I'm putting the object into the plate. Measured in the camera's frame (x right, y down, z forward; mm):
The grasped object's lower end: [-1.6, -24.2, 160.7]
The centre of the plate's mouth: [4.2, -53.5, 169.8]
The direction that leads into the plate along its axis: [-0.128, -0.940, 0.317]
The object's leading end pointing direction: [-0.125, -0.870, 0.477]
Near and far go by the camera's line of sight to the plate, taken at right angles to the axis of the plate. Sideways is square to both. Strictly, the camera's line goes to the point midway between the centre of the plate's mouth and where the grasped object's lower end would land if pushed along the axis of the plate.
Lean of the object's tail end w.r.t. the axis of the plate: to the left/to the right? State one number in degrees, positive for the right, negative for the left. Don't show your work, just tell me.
1

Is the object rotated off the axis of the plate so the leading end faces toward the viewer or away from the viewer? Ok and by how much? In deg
away, 10°

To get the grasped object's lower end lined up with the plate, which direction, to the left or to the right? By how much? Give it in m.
right, 0.0096 m
